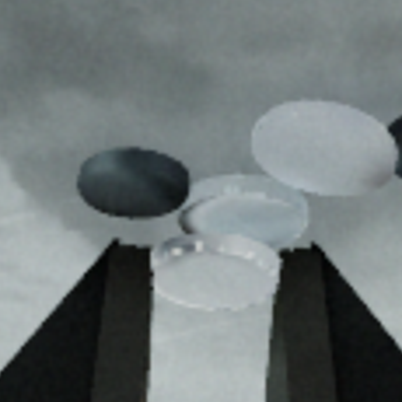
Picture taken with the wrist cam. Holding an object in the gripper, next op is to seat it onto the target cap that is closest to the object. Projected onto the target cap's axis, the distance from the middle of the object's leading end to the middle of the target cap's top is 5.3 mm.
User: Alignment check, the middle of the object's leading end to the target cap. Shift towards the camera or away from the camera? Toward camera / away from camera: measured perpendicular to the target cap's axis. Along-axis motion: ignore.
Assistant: Towards

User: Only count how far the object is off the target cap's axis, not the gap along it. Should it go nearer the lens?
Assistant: Yes

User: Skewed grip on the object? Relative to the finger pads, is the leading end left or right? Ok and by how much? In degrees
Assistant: Hard to tell from this view: somewhere between 30.0 deg left and 12.0 deg right. I'd look again from closer, or from another side.

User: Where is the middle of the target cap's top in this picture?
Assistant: (242, 225)

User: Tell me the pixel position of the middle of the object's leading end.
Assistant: (215, 264)

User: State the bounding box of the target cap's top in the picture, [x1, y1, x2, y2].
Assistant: [175, 192, 308, 255]

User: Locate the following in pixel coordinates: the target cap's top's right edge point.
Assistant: (309, 227)

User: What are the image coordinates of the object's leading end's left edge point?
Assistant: (148, 261)

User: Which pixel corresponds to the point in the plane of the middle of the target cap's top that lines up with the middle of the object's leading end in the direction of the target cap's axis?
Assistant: (217, 230)

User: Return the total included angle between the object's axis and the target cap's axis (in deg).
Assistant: 0.9 deg

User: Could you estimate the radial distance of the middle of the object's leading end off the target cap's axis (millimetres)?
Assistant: 4.1 mm
